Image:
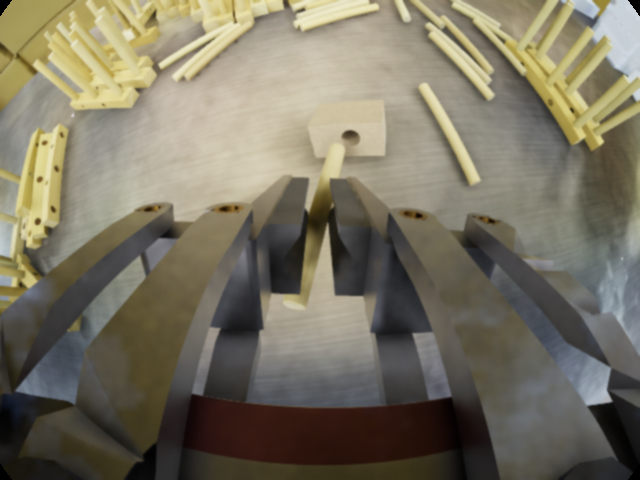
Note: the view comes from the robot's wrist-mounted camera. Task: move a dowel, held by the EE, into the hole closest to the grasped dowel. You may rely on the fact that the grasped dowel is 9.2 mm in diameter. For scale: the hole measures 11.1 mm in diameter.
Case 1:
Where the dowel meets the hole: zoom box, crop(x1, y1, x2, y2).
crop(300, 90, 400, 190)
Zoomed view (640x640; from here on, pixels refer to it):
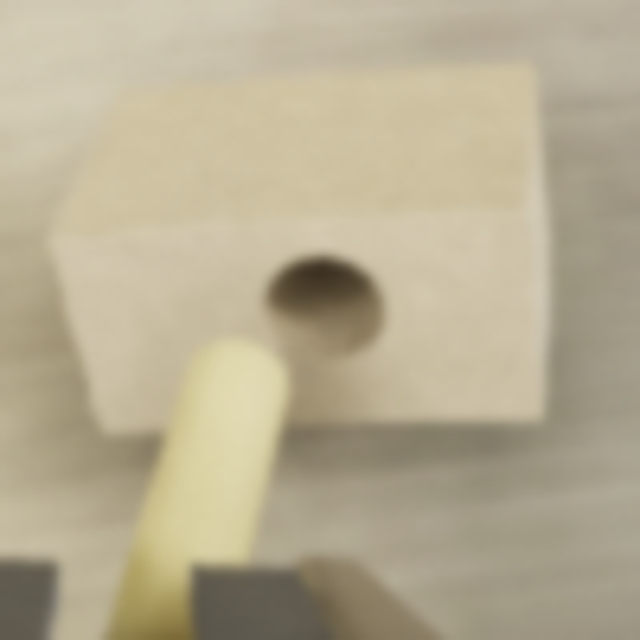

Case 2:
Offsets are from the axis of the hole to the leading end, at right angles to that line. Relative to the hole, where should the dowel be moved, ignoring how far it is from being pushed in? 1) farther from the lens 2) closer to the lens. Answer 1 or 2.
2

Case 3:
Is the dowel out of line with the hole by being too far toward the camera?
No

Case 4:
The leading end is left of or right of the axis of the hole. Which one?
Left

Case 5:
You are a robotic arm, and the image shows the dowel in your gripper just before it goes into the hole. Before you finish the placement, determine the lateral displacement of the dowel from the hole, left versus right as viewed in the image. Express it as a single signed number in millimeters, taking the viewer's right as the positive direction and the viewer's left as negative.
-6.0 mm

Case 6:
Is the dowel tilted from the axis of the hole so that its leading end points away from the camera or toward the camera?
Toward

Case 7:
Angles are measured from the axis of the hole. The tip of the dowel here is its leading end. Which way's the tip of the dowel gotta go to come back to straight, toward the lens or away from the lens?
Away

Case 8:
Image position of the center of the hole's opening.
[325, 308]

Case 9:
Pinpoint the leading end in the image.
[239, 378]

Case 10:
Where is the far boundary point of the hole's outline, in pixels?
[312, 356]

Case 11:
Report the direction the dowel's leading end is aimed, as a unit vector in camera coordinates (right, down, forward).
[0.21, -0.83, 0.52]

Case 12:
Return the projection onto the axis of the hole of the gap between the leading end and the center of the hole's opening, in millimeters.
9.4

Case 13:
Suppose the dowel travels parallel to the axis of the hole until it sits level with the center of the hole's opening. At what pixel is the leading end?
[254, 323]

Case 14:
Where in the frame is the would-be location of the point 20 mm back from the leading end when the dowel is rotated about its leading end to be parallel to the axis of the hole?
[200, 514]
